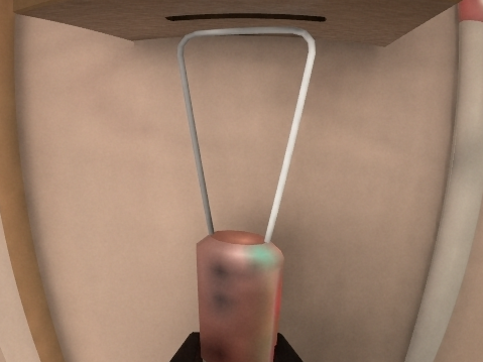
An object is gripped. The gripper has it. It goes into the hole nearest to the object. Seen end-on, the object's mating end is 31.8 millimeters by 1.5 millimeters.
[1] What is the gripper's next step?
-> Roll the object 8° clockwise, as seen from its tail end. Then guide it straight in.

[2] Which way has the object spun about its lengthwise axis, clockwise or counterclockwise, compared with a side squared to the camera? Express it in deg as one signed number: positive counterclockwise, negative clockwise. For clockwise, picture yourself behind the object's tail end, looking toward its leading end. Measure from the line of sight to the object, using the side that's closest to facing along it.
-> 18

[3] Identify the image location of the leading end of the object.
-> (242, 27)

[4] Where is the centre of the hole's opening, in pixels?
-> (243, 15)

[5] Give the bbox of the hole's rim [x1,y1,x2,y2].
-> [162, 17, 327, 22]

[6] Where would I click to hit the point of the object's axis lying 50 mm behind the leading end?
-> (239, 240)

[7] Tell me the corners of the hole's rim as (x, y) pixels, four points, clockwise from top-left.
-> (162, 17), (327, 17), (325, 22), (170, 21)

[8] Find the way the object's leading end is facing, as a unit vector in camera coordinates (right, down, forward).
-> [0.01, -0.92, -0.39]

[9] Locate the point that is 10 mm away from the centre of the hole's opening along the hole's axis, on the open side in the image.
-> (242, 59)

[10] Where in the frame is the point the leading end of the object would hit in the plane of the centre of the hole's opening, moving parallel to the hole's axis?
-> (243, 17)
